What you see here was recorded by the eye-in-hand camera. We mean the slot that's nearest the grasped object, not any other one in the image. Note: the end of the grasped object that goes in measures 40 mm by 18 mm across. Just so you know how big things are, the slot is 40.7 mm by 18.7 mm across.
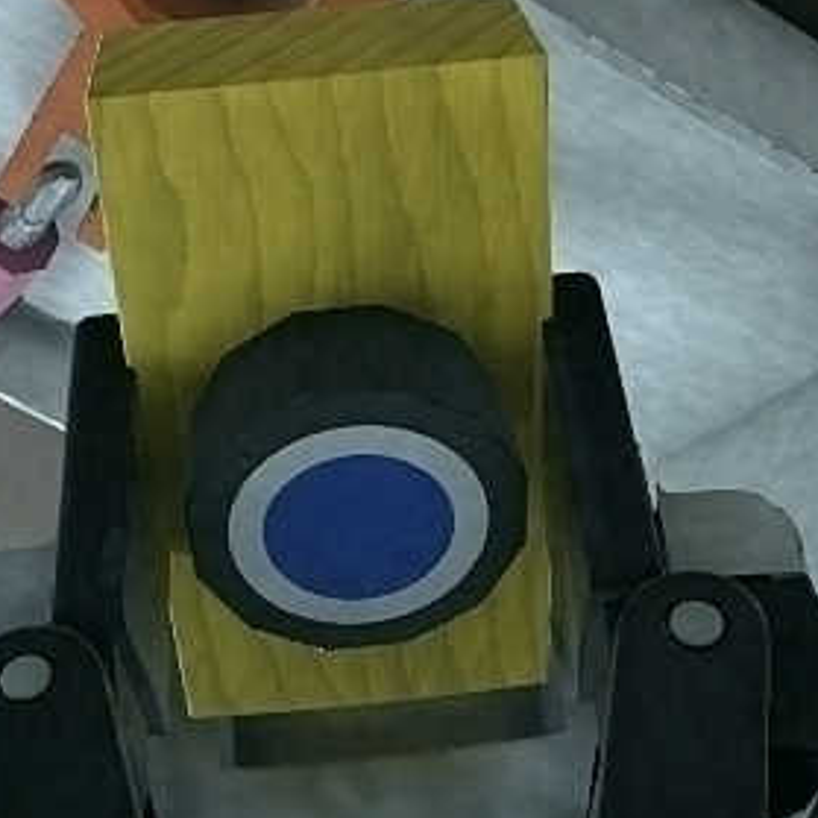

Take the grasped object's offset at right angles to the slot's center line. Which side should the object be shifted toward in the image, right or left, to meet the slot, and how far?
Right, 2 mm

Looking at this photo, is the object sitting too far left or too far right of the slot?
It's sitting too far left.

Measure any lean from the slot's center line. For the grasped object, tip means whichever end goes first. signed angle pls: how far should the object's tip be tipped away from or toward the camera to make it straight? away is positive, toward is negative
+25.1°

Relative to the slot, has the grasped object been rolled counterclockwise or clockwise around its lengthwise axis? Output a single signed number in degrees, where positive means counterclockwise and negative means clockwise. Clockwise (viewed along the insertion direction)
0.1

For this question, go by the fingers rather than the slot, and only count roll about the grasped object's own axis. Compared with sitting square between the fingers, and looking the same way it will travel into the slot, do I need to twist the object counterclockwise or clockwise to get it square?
clockwise

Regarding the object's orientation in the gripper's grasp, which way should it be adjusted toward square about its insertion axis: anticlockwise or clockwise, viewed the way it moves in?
Clockwise

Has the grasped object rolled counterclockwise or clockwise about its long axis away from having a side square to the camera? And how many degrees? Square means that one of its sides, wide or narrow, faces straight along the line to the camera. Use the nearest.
counterclockwise, 1.1 degrees

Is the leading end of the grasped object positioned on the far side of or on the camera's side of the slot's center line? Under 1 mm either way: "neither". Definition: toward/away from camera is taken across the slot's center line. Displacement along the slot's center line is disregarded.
far side

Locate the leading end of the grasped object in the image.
[363, 651]

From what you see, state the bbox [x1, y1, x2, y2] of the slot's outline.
[212, 591, 567, 770]

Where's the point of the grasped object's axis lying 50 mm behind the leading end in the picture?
[333, 287]

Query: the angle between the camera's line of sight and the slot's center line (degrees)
19.0 degrees

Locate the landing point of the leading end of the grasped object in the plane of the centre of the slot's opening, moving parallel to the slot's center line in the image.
[365, 669]
